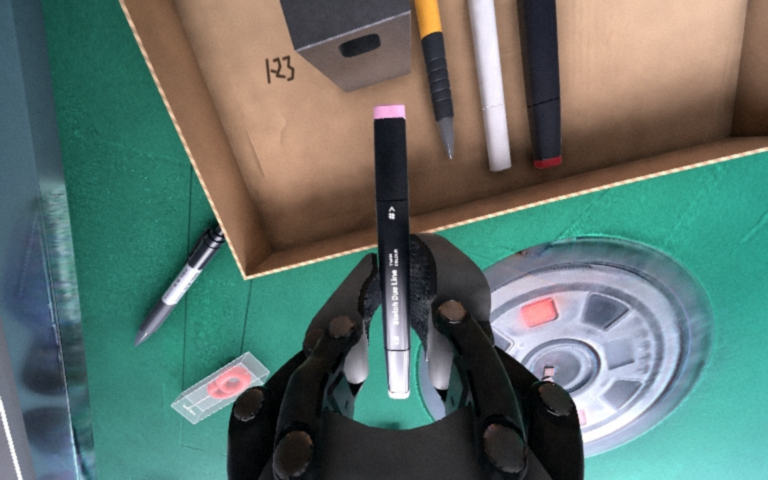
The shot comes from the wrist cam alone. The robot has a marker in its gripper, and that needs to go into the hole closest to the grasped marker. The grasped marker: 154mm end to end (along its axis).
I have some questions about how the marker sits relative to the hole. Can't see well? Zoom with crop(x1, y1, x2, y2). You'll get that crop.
crop(220, 0, 540, 320)
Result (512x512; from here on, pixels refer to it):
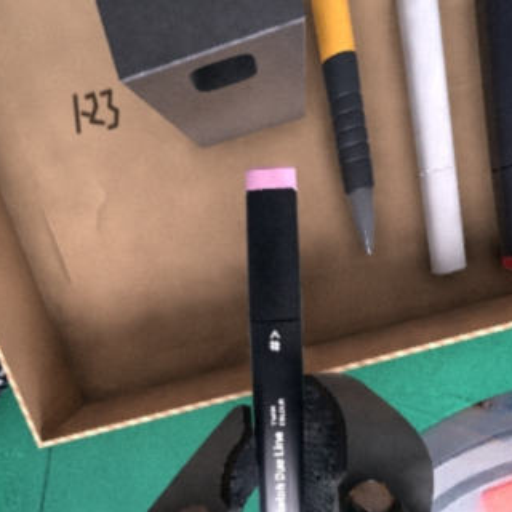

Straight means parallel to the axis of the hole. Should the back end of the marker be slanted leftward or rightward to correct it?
It should be slanted rightward.

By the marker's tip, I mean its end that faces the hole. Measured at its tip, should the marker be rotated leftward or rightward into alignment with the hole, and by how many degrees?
Leftward, 11.1°

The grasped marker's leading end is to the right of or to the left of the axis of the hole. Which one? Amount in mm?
6 mm right

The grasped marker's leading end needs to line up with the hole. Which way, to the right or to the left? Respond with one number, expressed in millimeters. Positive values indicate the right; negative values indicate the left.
-6

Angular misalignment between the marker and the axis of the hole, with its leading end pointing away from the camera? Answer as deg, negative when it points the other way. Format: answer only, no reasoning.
-1.2

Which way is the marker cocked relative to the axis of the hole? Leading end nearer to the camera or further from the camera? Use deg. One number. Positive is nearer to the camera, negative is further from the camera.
1.2

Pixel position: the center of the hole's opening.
[224, 74]

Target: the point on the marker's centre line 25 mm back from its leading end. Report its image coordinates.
[274, 271]

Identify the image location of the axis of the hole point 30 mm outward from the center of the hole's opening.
[255, 207]

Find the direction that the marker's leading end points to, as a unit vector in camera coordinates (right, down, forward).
[-0.05, -0.94, -0.34]

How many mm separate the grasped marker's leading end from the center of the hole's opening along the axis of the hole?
22 mm

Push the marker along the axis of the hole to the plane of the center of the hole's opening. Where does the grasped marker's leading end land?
[249, 67]

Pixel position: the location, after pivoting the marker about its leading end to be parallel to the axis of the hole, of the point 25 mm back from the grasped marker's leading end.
[292, 268]

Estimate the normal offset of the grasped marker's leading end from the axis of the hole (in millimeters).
6
